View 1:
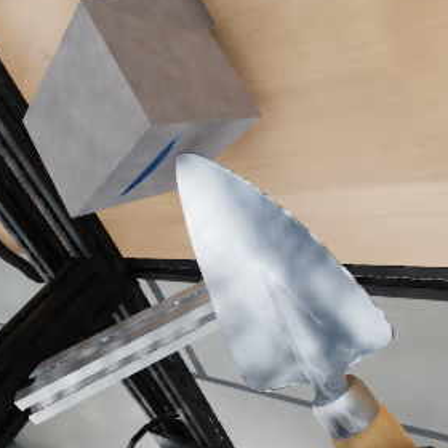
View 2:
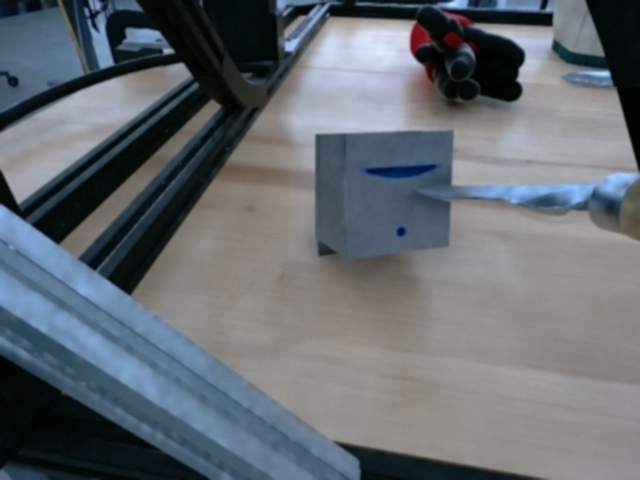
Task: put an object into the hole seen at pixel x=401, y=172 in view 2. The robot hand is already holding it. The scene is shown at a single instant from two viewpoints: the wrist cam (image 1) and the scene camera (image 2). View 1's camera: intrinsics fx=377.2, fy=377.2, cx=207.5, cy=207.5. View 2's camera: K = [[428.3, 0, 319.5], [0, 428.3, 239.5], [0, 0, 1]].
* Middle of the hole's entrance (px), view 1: [149, 169]
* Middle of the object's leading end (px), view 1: [178, 153]
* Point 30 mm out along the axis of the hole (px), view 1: [196, 255]
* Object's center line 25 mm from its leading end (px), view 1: [224, 219]
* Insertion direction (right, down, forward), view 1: [-0.49, -0.86, 0.16]
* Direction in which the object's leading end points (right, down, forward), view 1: [-0.56, -0.80, 0.23]
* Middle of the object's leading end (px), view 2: [418, 186]
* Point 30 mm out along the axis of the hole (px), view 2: [443, 178]
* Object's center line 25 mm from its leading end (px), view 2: [460, 193]
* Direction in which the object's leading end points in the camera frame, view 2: [-0.41, -0.21, 0.89]
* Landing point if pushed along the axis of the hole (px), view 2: [418, 186]
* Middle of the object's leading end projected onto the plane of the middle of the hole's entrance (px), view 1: [177, 153]

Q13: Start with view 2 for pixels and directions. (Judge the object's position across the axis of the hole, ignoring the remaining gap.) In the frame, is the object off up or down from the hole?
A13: down

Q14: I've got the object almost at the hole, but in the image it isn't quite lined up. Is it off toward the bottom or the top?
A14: bottom

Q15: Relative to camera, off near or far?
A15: Far

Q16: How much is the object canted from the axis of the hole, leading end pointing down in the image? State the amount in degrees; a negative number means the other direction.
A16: +1

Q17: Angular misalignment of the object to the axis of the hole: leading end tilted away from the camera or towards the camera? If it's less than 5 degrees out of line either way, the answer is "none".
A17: Towards

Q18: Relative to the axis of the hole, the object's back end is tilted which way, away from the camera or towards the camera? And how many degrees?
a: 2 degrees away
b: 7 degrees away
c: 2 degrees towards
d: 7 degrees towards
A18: b
